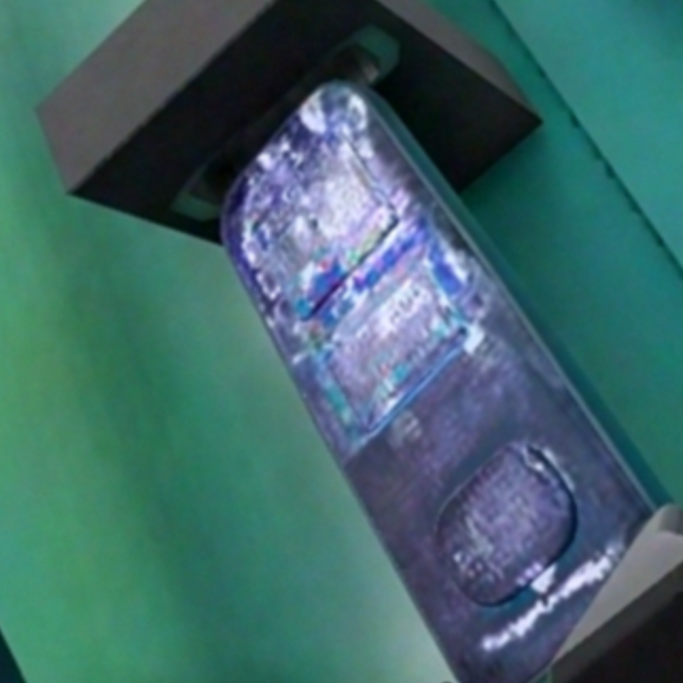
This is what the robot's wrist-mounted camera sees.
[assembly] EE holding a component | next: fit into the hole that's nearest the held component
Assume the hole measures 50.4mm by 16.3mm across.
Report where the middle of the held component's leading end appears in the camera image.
(283, 142)

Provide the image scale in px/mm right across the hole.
4.7

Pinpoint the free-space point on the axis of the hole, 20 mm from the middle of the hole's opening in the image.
(322, 197)

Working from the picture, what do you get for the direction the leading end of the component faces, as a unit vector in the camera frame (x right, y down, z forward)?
[-0.49, -0.67, 0.56]

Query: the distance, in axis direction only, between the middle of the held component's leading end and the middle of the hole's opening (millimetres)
2.7 mm

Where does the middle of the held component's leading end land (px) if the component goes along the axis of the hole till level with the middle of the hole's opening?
(278, 133)

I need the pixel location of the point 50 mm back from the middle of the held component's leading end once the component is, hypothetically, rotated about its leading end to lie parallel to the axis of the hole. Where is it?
(384, 330)

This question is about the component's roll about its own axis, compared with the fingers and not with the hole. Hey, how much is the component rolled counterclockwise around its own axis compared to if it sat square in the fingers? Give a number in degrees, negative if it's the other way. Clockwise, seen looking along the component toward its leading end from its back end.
6

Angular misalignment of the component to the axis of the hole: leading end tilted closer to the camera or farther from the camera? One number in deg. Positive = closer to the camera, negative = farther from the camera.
-1

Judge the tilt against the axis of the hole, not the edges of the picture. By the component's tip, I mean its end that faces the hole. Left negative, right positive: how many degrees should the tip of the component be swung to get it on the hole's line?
3°

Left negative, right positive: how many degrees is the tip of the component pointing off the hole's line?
-3°

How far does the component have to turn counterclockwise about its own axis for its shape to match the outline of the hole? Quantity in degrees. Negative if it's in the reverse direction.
-7

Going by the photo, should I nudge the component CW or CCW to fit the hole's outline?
Nudge it 7° CW.

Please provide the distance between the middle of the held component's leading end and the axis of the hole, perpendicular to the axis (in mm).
1.8 mm
